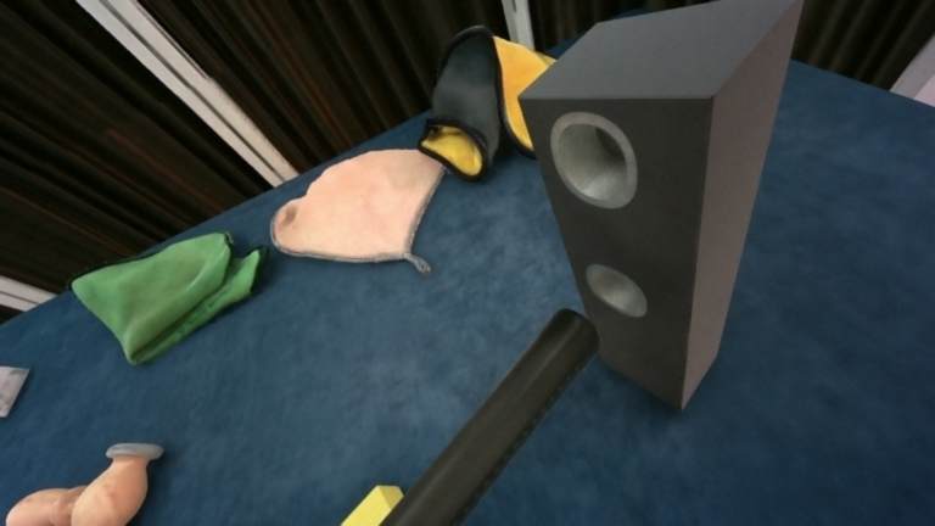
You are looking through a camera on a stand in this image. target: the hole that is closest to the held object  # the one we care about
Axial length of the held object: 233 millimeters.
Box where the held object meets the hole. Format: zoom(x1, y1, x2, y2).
zoom(400, 196, 730, 526)
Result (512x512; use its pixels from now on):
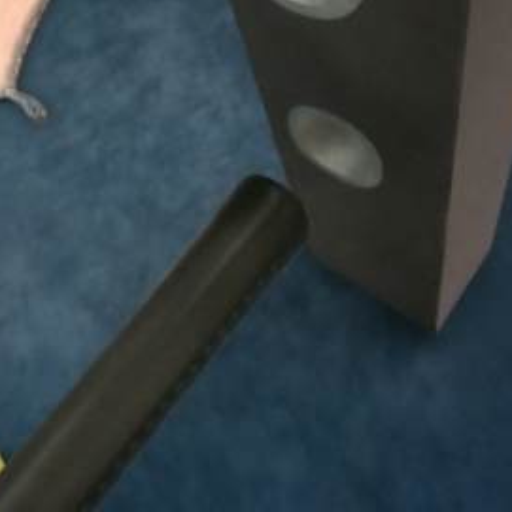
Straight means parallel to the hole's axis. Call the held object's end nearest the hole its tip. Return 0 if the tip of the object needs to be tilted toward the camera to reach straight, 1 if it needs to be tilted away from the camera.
0
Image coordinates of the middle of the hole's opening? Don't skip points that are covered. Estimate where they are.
(332, 148)
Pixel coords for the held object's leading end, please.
(280, 202)
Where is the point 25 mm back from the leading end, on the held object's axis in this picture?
(217, 281)
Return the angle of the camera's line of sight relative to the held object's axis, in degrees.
69
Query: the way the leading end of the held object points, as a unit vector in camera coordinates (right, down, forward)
[0.68, -0.67, 0.28]
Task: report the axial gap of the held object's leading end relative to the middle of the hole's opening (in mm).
19.4
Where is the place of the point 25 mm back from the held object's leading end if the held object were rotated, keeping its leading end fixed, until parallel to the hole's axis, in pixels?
(217, 282)
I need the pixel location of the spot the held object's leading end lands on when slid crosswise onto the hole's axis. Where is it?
(287, 206)
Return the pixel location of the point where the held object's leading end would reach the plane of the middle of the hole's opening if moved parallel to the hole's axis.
(325, 145)
